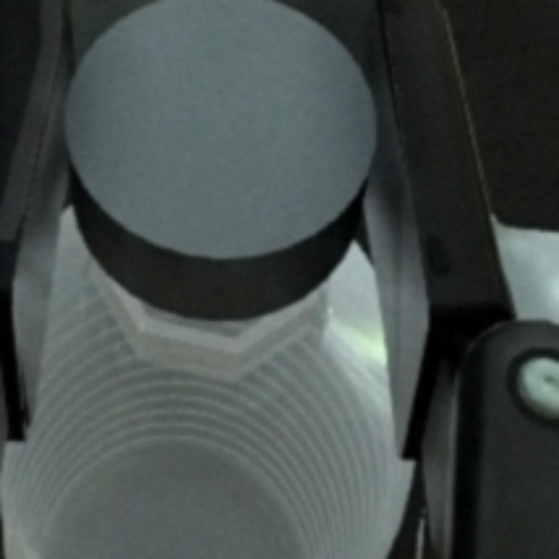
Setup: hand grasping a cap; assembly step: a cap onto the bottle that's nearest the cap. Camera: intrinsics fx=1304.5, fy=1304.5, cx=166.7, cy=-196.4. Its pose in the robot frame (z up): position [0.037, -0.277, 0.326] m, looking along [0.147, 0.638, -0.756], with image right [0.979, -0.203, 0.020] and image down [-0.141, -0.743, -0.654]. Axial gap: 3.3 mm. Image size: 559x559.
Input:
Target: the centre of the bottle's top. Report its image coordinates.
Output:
(212, 229)
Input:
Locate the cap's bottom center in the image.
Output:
(216, 180)
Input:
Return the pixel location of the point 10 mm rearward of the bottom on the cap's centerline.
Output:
(219, 124)
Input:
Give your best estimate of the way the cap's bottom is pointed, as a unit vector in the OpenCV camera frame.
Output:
[0.00, 0.73, 0.68]
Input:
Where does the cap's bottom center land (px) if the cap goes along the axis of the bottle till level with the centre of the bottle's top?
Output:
(214, 194)
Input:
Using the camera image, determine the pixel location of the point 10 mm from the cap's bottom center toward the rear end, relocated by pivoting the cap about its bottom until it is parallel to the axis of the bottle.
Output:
(221, 135)
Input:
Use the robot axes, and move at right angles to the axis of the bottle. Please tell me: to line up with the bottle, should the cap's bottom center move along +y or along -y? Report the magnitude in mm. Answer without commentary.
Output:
3.6 mm -y
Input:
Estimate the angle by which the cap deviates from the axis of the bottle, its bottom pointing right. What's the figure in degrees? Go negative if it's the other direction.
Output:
+1.6
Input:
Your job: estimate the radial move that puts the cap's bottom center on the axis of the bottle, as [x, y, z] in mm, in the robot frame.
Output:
[-1.1, -3.6, 0.0]
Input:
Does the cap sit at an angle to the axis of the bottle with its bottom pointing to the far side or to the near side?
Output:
Near side
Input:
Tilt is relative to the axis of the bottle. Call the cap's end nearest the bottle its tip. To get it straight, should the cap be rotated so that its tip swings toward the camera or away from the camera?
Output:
Away from the camera
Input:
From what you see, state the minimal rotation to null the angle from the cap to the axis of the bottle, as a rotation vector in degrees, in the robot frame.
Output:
[6, 0, 0]
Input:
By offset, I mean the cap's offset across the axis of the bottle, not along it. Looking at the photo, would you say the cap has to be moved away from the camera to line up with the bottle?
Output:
No
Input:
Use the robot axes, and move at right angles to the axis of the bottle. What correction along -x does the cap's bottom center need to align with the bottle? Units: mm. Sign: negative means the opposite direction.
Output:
+1.1
